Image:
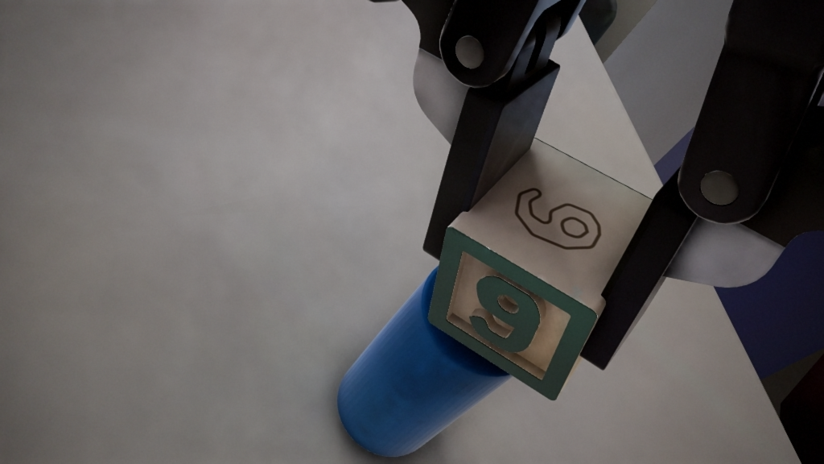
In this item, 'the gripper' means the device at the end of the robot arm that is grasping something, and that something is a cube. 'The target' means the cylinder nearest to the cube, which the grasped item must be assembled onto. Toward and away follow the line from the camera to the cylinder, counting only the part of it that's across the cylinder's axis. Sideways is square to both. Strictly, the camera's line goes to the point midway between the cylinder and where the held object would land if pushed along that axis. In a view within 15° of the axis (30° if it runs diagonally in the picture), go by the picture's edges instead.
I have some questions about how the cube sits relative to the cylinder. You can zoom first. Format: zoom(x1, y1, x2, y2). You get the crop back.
zoom(400, 70, 720, 390)
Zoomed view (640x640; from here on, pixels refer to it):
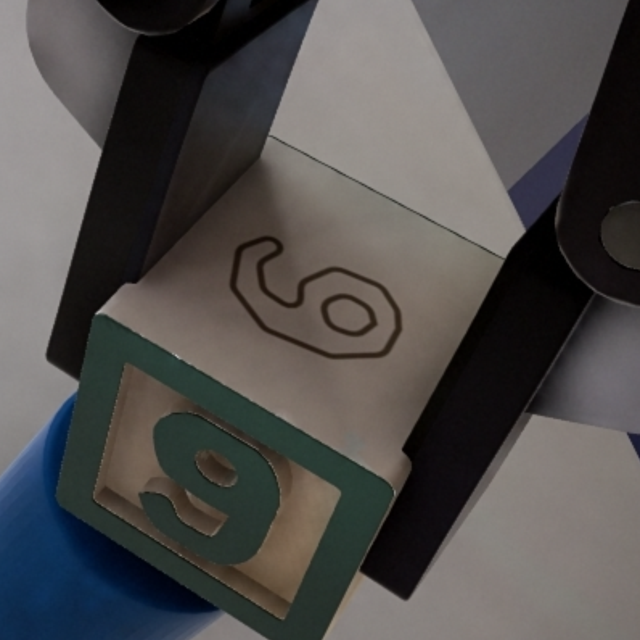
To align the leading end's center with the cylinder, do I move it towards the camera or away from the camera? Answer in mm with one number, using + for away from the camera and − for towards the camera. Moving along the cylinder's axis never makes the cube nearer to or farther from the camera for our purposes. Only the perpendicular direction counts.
-2.1
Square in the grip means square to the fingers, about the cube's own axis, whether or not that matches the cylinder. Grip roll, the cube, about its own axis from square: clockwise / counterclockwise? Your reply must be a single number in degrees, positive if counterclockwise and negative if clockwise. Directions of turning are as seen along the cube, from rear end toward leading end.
1.7
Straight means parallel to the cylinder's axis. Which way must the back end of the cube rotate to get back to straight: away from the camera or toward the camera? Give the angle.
Away from the camera, 6.1°
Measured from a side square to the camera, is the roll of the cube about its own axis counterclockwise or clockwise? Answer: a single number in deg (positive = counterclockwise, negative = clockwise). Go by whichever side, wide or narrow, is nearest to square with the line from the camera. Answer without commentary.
-12.7
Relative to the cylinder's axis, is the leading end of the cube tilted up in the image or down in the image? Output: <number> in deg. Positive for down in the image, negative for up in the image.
16.5
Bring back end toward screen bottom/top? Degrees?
Toward screen bottom, 16.5°
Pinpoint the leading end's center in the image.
(251, 482)
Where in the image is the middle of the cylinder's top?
(171, 483)
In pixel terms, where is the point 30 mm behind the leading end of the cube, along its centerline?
(323, 294)
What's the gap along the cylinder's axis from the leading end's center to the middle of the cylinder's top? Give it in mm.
7.5 mm
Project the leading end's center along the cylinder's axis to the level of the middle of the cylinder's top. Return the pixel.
(217, 511)
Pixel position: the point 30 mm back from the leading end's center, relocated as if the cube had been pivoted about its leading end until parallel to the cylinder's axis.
(415, 341)
